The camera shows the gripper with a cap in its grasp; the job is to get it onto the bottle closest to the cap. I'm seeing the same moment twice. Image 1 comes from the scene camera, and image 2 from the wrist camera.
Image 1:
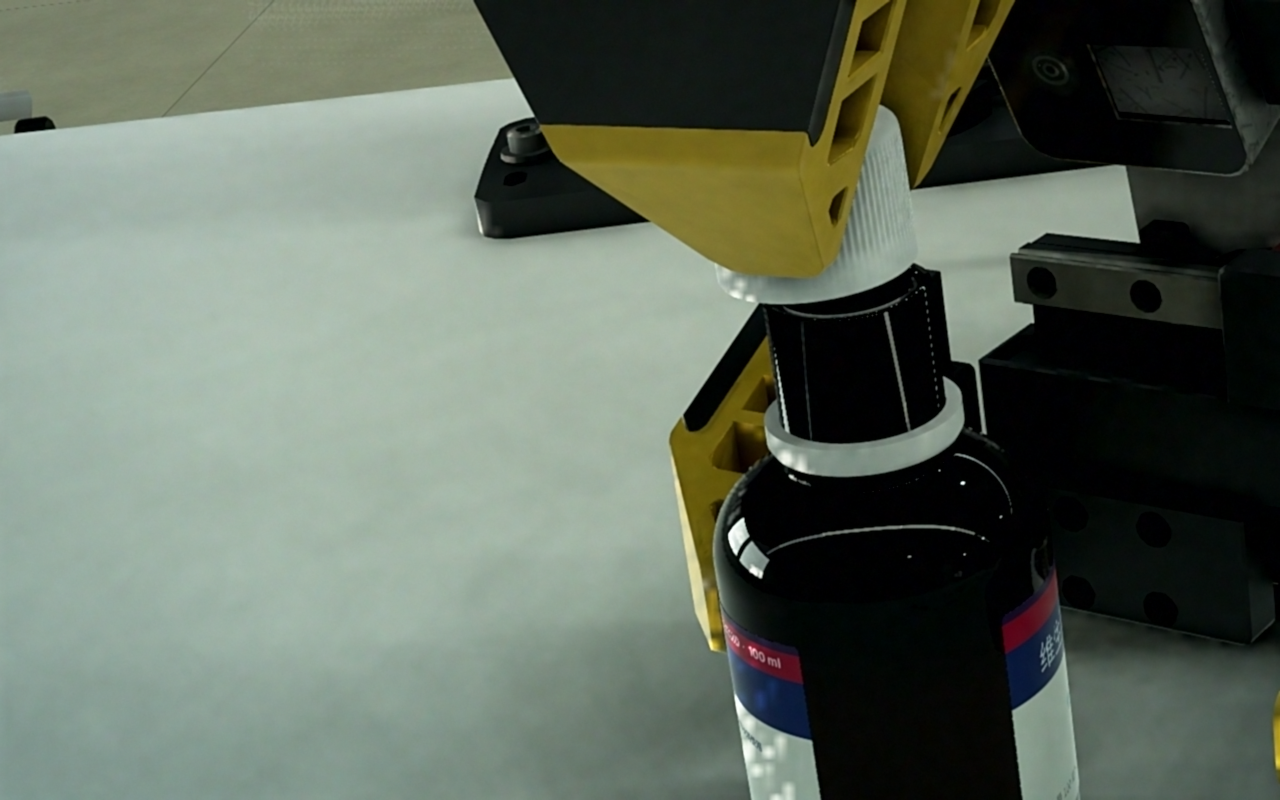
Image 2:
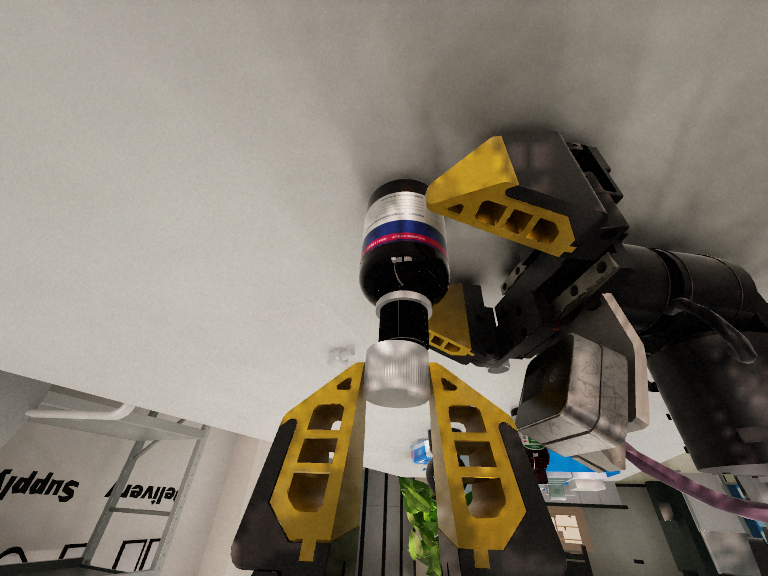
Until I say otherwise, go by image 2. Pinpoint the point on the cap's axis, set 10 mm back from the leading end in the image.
(396, 376)
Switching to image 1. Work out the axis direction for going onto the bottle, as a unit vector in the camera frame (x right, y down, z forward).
[0.15, 0.91, 0.39]
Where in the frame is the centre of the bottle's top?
(846, 288)
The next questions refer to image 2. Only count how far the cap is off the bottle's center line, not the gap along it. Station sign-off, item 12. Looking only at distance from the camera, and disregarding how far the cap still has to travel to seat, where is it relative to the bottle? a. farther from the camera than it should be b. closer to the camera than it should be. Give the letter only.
b
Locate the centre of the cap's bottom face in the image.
(397, 354)
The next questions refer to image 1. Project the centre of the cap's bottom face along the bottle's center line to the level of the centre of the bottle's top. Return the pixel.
(822, 295)
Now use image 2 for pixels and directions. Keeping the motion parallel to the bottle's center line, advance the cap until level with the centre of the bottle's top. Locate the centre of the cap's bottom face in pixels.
(397, 344)
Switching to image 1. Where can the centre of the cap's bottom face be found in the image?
(817, 265)
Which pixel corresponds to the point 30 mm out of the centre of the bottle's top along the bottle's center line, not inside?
(817, 79)
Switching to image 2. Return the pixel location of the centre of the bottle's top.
(403, 347)
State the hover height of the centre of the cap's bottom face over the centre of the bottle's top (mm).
4.5
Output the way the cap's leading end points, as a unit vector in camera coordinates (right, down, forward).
[0.04, -0.80, 0.60]
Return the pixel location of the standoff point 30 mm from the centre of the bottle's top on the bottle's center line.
(403, 417)
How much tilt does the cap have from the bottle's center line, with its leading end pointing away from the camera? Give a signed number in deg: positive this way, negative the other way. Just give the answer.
1
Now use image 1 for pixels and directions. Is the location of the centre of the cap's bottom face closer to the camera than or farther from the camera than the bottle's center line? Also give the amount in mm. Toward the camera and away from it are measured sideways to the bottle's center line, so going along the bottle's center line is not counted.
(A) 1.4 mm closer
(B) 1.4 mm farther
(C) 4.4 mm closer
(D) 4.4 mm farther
A
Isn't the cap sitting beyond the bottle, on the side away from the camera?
No
